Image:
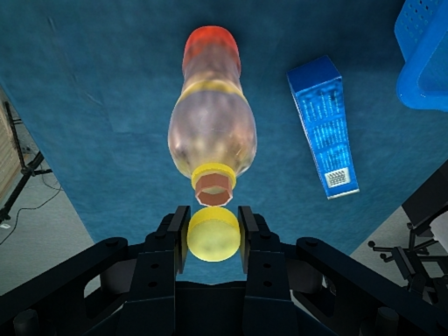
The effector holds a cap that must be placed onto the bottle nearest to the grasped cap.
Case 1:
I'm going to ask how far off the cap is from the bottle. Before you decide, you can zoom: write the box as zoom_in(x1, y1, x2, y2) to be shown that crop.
zoom_in(150, 160, 270, 280)
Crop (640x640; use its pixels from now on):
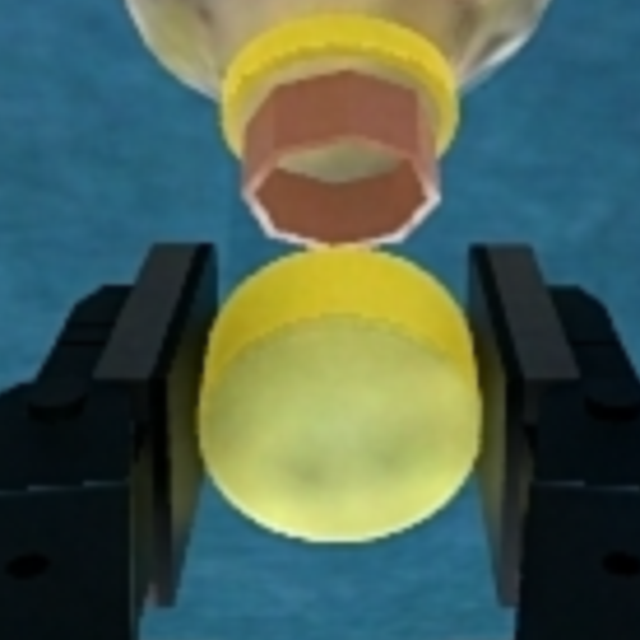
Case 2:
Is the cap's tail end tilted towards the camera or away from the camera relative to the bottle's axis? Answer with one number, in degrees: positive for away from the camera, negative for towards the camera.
-24
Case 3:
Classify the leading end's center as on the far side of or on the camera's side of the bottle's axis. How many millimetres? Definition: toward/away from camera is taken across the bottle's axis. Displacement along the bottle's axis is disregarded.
0.3 mm to the far side
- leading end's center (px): (340, 355)
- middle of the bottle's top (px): (341, 196)
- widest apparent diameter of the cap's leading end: 264 px
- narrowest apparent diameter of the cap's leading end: 218 px
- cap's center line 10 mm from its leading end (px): (340, 414)
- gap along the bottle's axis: 21.3 mm
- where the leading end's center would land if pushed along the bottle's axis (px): (337, 198)
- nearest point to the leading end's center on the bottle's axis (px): (343, 353)
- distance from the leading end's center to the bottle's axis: 0.5 mm
